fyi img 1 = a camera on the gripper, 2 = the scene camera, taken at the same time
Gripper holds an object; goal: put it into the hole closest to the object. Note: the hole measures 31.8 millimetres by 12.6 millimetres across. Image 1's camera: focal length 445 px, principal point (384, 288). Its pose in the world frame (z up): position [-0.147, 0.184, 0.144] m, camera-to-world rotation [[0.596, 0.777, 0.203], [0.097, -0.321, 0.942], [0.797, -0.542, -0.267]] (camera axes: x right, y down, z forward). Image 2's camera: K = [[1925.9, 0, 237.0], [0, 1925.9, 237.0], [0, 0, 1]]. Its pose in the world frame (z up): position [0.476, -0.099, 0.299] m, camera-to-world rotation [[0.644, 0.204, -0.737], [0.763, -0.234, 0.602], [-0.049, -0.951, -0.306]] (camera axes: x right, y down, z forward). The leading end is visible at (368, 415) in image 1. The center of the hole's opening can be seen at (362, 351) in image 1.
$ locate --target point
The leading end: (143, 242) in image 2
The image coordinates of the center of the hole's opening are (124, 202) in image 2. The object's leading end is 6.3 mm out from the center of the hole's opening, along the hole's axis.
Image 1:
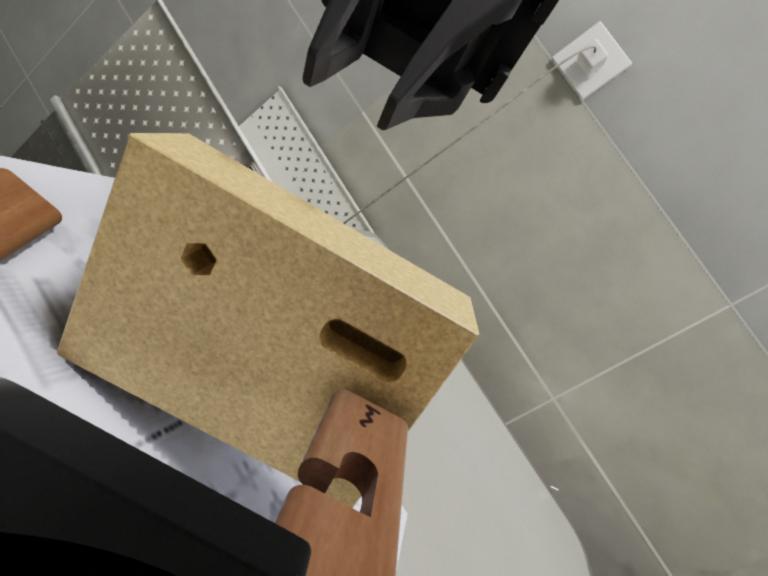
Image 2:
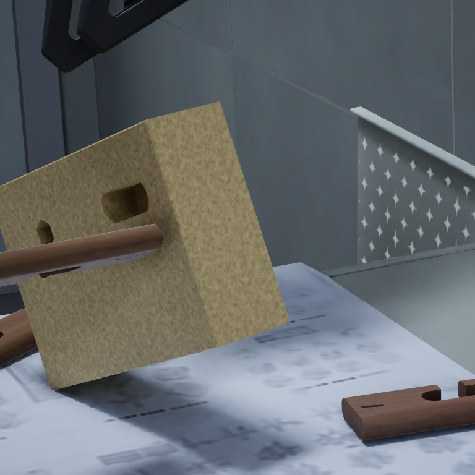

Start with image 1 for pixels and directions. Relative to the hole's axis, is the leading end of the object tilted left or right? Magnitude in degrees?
1° right
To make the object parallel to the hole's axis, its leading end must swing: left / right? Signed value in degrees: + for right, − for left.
-1
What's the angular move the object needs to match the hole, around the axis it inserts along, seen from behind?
3 degrees clockwise
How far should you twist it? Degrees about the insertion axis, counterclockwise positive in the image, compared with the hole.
-3
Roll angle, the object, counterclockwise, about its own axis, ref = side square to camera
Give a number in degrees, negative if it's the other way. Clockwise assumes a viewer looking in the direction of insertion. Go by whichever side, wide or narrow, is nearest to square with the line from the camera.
-14
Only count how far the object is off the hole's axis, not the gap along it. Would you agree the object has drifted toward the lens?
No
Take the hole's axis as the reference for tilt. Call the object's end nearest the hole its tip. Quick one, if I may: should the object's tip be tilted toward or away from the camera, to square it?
Toward
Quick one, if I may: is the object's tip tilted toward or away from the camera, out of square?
Away
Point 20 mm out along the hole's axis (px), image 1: (353, 381)
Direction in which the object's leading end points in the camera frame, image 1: [0.10, -0.23, 0.97]
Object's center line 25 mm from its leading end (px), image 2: (86, 253)
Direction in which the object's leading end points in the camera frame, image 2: [0.81, -0.16, 0.56]
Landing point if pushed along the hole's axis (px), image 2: (156, 238)
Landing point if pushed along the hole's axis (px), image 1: (371, 405)
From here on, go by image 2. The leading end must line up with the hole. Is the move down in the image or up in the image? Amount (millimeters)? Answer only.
17 mm up
